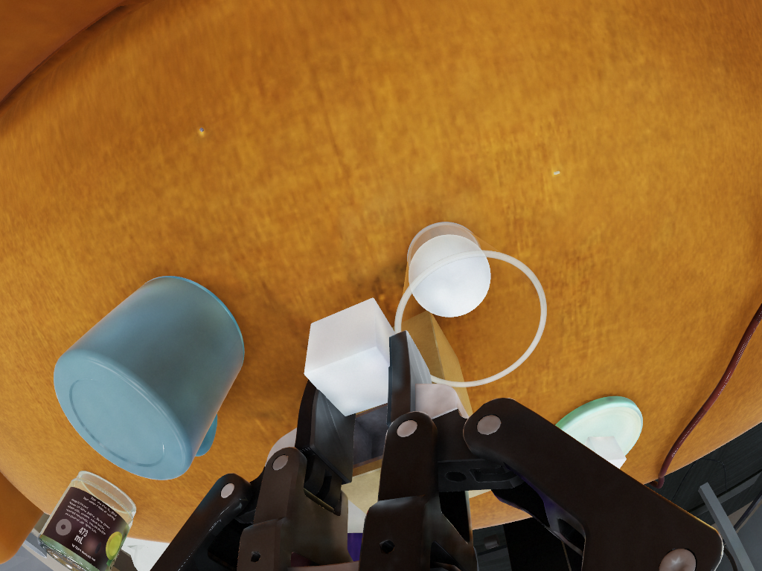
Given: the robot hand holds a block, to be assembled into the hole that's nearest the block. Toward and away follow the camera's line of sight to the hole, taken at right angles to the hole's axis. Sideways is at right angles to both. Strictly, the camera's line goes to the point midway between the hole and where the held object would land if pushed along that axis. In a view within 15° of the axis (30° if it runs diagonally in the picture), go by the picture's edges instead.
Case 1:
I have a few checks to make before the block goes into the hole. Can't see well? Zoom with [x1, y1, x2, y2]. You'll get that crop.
[280, 260, 480, 460]
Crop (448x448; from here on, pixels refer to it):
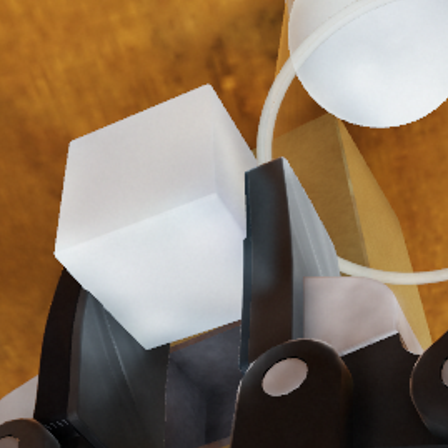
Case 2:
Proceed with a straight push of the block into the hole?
Not yet. Tilt the block's back end 10° to the far side, pivoting on its leading end. Shift the block 9.8 mm left and 5.1 mm to the far side. Then push it straight in.
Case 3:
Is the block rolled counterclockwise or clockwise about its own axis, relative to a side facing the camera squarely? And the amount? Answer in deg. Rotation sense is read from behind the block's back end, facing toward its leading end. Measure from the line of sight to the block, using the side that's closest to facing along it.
24° clockwise
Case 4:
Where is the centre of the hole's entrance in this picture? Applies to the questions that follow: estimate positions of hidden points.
(226, 381)
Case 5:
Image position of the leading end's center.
(211, 268)
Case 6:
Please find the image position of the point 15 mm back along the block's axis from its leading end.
(165, 207)
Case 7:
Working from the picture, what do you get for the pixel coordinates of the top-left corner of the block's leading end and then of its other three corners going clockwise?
(144, 238), (275, 189), (291, 303), (141, 353)
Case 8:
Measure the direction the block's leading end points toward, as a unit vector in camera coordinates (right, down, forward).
[0.43, 0.74, 0.52]
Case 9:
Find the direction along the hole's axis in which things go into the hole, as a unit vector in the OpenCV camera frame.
[0.50, 0.78, 0.37]
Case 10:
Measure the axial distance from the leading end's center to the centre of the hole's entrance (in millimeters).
23.8
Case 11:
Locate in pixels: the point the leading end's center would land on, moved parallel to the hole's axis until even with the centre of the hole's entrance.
(282, 360)
